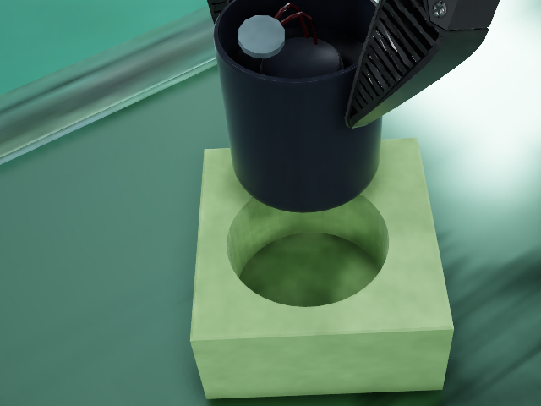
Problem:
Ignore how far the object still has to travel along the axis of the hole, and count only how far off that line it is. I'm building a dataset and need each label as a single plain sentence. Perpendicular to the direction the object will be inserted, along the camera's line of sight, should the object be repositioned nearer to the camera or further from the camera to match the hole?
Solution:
It should be repositioned nearer to the camera.
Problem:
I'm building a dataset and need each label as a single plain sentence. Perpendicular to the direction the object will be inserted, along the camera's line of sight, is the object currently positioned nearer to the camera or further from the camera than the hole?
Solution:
It is positioned further from the camera.
